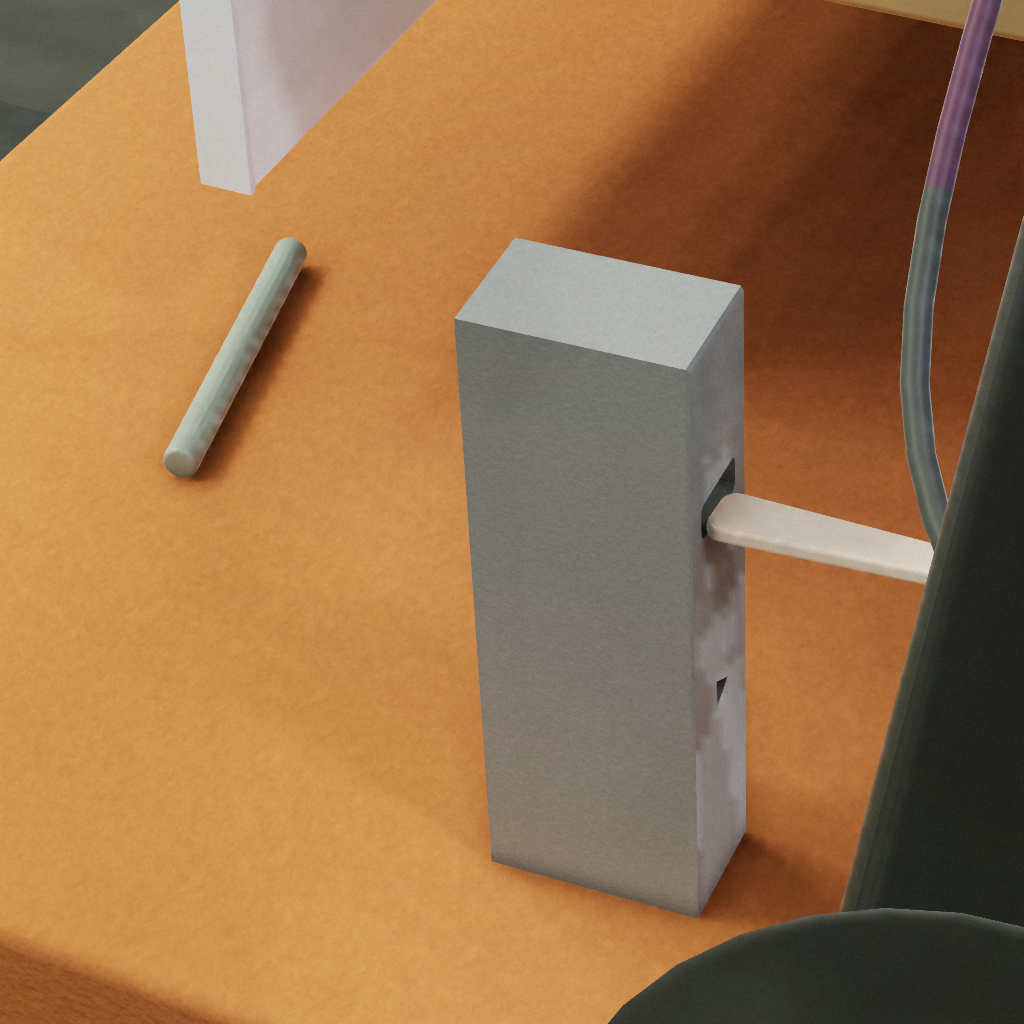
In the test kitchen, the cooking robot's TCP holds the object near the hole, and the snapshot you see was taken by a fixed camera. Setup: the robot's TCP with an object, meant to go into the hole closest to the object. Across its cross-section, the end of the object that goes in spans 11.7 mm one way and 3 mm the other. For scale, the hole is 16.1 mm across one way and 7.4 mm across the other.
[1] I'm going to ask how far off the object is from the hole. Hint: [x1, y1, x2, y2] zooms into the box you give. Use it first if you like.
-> [700, 410, 970, 680]
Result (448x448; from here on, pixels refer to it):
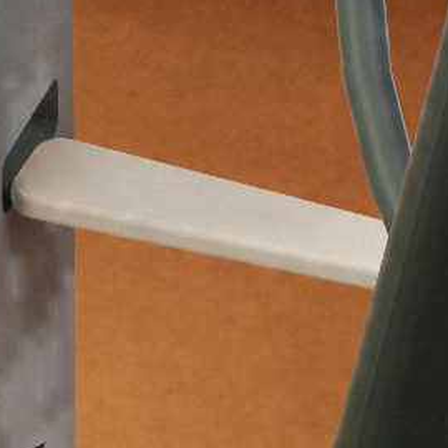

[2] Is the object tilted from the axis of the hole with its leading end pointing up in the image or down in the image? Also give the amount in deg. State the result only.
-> down, 0.1°

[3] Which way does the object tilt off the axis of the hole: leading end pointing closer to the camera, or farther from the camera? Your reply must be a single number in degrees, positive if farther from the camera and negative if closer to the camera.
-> 1.4

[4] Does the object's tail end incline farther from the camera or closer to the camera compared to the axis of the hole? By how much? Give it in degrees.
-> closer, 1.4°

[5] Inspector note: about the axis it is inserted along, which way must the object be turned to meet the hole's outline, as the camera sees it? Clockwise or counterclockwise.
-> counterclockwise
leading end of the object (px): (23, 172)
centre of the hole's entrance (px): (30, 146)
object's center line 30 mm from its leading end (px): (295, 235)
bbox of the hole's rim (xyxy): [1, 73, 58, 219]
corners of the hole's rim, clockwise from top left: (57, 73), (58, 128), (2, 219), (1, 164)
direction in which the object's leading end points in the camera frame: [-0.91, -0.22, 0.36]
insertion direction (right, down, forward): [-0.91, -0.22, 0.34]
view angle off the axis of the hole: 73.4°
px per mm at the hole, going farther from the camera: 2.7

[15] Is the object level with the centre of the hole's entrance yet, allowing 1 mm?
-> yes
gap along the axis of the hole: 0 mm
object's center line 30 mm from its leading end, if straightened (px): (297, 236)
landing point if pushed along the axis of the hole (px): (22, 171)
